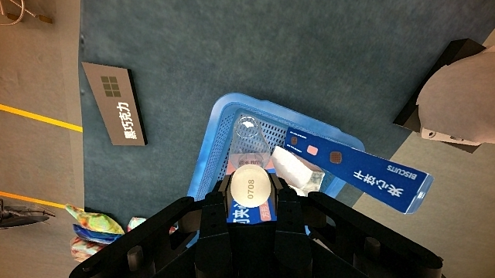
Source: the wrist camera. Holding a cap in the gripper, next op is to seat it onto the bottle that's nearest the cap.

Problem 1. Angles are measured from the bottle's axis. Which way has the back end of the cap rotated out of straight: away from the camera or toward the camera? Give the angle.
Toward the camera, 13°
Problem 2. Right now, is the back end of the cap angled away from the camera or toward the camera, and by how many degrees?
Toward the camera, 13 degrees
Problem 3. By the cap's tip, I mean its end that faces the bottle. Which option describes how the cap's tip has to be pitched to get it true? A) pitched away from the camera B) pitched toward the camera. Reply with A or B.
B
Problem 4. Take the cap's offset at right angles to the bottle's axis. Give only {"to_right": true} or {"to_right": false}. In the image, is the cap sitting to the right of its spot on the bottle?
{"to_right": false}
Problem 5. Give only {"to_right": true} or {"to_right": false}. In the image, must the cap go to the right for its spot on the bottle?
{"to_right": true}
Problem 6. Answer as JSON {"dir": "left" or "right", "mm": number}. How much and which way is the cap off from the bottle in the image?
{"dir": "left", "mm": 2.1}
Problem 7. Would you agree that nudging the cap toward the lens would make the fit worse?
Yes
